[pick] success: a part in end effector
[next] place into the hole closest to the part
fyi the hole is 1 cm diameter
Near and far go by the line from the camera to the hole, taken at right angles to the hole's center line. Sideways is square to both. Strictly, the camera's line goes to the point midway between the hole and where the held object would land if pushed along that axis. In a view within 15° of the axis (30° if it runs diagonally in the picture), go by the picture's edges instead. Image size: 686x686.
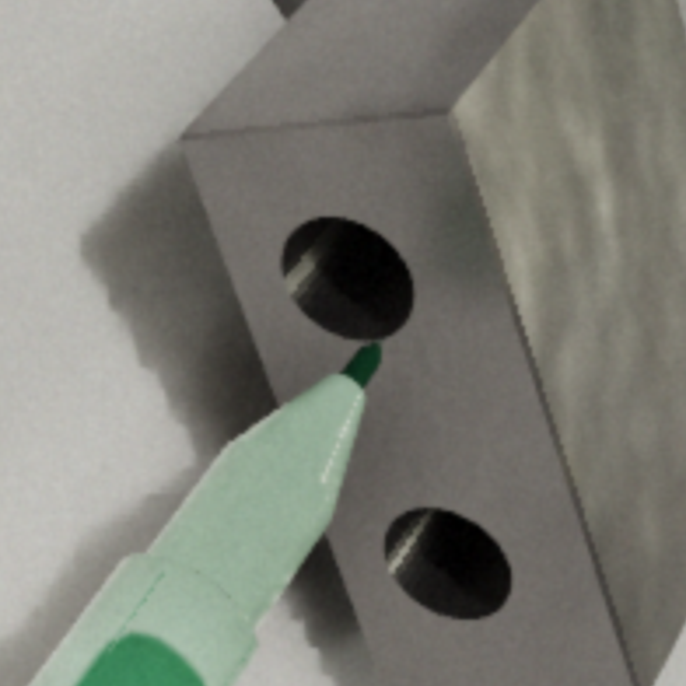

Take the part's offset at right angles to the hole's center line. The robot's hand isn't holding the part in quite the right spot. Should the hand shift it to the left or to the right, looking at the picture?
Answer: It should shift it to the left.
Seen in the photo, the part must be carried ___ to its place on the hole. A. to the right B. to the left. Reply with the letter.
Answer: B
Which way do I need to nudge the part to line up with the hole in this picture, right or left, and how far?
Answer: Left, 4.3 mm
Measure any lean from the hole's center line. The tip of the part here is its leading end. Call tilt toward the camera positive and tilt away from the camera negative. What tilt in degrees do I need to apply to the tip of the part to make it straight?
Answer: -15.5°
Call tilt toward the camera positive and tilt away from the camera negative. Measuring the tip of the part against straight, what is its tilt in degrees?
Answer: +15.5°
